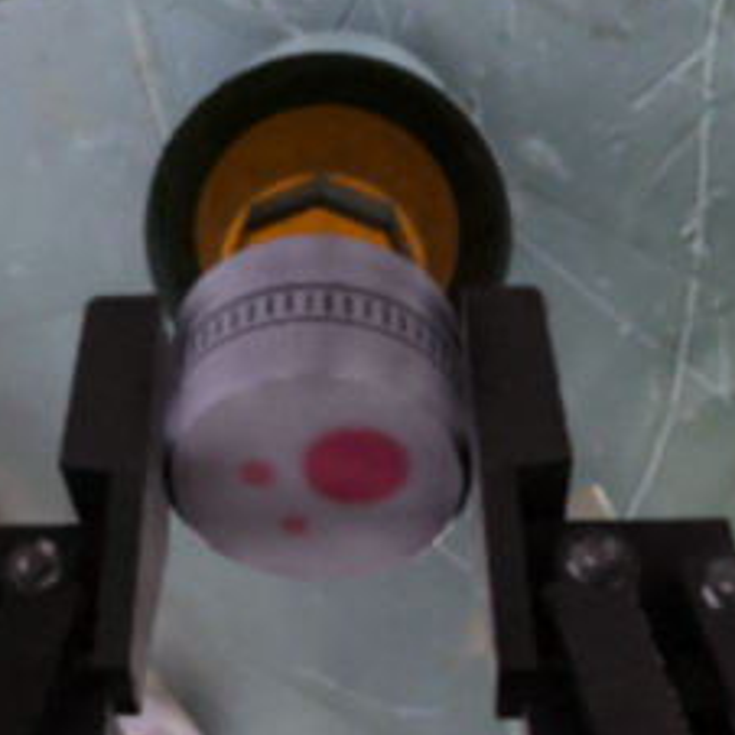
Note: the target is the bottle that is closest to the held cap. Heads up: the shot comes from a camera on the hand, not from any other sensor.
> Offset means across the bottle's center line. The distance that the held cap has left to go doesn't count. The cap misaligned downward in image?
Yes

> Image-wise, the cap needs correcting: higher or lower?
Higher

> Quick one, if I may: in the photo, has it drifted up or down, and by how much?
Down, 2 mm

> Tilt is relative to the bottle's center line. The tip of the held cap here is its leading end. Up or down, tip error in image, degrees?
Up 25.5°

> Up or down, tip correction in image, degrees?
Down 25.5°
